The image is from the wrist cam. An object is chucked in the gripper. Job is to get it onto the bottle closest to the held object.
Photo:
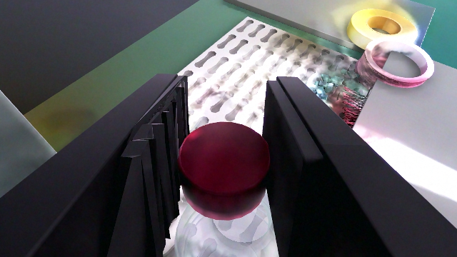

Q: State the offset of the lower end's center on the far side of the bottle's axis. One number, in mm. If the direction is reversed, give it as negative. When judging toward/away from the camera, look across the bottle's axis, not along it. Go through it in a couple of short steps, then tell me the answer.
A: Lower end at [224, 181], bottle at [242, 209]
Gap along the axis ≈ 18.3 mm
Pushed straight on, it lands at [223, 203]
Its miss has a component of 3.2 px farther from the camera
Scale that way ≈ 2.74 px/mm
Offset = 3.2 / 2.74 = 1.2 mm
Answer: +1.2

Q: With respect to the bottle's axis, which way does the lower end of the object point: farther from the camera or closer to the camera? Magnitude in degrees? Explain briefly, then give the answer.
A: If it were straight, the object would be seen about 25° from end-on
It's seen about 32° from end-on
Its upper end leans 32 - 25 = 7° farther from the camera, so its lower end points closer to the camera
Answer: closer, 7 degrees

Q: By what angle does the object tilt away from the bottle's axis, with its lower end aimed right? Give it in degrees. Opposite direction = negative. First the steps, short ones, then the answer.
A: Lower end at [224, 181]
10 mm back along its center line: [224, 161]
If it were straight, that would be at [224, 165]
The difference has a component of 0.7 px left
At about 3.65 px/mm, that's 0.7 / 3.65 = 0.2 mm
Its upper end leans asin(0.2 / 10) = 1° that way, so its lower end points right
Answer: +1

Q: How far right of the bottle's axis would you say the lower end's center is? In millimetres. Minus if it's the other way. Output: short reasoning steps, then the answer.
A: Lower end at [224, 181], bottle at [242, 209]
Gap along the axis ≈ 18.3 mm
Pushed straight on, it lands at [223, 203]
Its miss has a component of 19.5 px left
Scale that way ≈ 2.81 px/mm
Offset = 19.5 / 2.81 = 6.9 mm
Answer: -6.9

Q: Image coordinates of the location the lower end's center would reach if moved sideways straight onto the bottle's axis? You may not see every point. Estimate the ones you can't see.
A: [246, 188]

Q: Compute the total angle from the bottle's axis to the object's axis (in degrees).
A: 7 degrees
